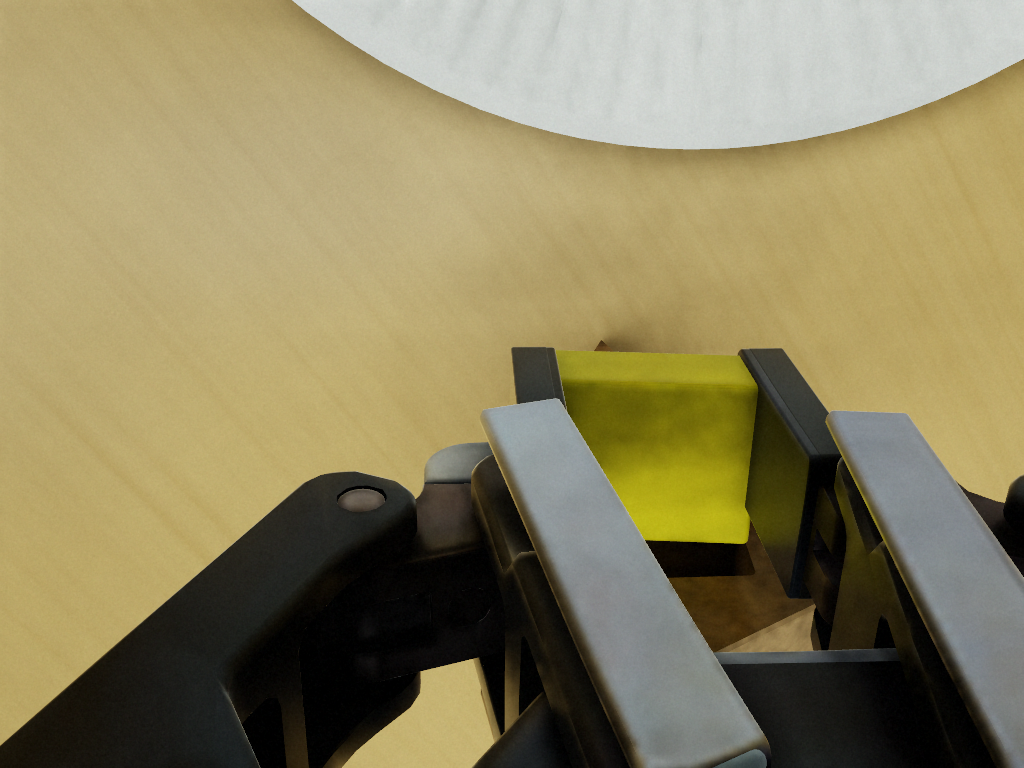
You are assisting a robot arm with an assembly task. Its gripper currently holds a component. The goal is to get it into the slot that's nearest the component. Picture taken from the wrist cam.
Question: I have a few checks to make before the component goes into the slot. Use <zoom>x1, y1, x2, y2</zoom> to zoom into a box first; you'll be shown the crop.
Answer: <zoom>410, 310, 820, 720</zoom>
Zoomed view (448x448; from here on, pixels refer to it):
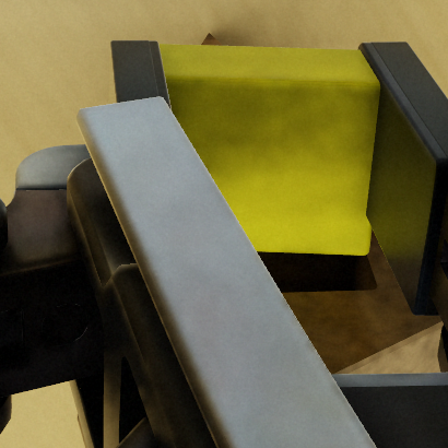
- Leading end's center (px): (253, 230)
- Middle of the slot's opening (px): (257, 263)
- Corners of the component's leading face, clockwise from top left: (146, 205), (357, 212), (369, 258), (144, 249)
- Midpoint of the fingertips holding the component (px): (251, 103)
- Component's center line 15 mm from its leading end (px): (260, 140)
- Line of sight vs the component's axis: 59°
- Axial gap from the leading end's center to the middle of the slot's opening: 5 mm
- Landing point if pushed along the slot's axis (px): (252, 260)
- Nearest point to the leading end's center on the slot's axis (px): (258, 234)
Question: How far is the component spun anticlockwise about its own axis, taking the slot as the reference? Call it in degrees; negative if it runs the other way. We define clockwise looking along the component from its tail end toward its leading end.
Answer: -4
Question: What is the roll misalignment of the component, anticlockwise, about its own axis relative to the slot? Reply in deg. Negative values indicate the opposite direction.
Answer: -4
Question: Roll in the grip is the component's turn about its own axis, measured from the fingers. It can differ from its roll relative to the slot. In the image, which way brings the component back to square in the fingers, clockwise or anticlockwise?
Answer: anticlockwise
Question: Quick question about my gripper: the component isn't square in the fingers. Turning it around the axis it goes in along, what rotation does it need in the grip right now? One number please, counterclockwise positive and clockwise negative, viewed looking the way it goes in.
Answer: 6°
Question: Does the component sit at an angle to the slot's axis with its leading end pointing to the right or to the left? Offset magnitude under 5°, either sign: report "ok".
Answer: ok
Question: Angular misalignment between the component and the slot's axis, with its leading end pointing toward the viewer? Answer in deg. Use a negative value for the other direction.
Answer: +5
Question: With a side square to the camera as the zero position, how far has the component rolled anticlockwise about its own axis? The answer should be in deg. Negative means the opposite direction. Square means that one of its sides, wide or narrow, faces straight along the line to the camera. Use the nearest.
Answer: +6
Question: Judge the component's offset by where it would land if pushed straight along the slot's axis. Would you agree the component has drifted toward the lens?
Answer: No
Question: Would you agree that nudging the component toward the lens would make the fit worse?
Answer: No
